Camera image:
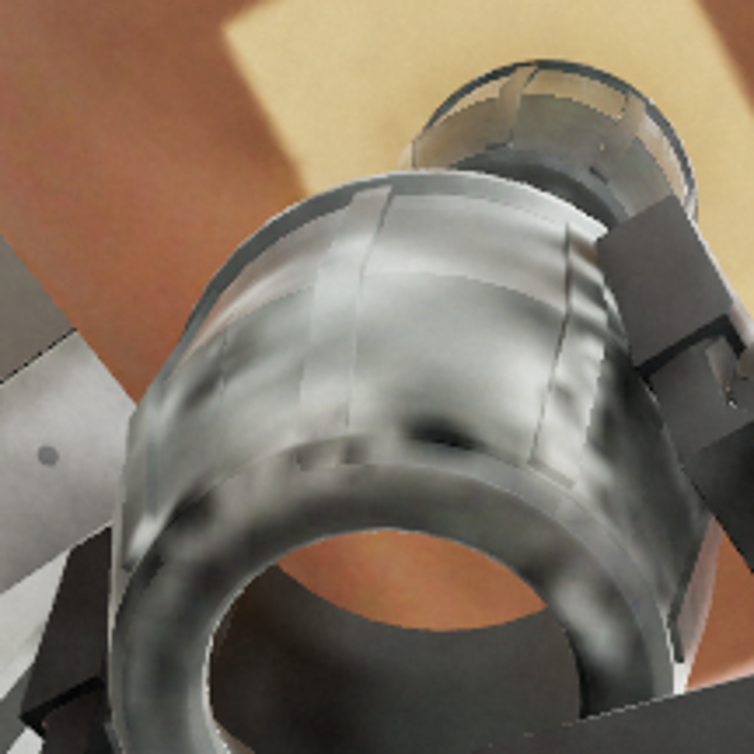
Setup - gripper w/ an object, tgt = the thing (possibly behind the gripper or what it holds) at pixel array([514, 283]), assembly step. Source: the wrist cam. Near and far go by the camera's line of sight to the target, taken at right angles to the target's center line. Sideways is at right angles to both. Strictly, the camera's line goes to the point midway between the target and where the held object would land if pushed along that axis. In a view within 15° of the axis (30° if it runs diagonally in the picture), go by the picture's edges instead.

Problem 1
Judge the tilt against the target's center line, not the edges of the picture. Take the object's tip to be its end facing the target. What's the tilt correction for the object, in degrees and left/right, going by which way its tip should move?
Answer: 6° right
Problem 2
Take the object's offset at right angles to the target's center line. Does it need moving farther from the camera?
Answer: Yes.
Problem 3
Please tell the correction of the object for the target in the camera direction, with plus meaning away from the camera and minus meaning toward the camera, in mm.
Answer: +5.4 mm
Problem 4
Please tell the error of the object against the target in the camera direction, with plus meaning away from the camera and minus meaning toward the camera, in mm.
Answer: -5.4 mm
